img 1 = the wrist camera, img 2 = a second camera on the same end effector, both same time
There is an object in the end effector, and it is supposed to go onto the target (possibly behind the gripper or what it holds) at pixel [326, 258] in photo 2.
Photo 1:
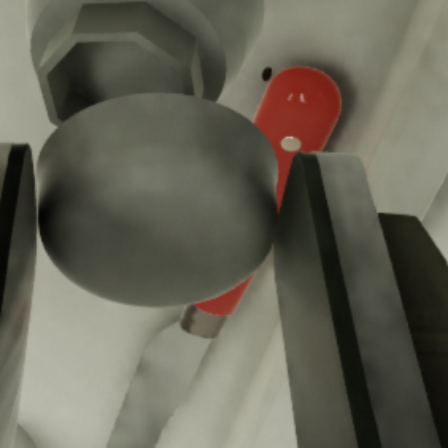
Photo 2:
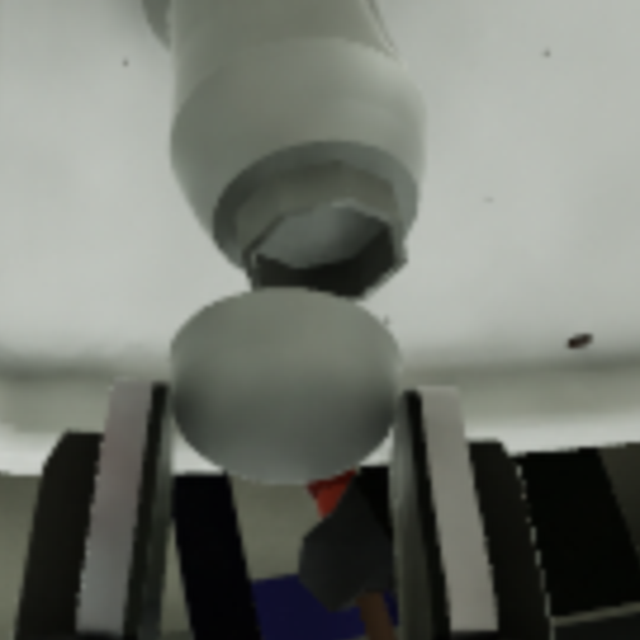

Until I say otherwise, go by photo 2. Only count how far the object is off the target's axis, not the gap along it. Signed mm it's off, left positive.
8 mm
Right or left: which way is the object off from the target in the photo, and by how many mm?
Left, 8 mm
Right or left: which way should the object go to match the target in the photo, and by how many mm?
Right, 8 mm
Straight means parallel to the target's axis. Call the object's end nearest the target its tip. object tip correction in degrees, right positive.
-8
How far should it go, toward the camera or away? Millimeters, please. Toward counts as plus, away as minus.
+1 mm
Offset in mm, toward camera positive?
-1 mm
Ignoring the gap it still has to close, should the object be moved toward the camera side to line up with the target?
Yes
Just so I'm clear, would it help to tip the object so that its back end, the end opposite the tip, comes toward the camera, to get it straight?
No
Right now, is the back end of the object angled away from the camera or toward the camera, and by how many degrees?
Toward the camera, 6 degrees
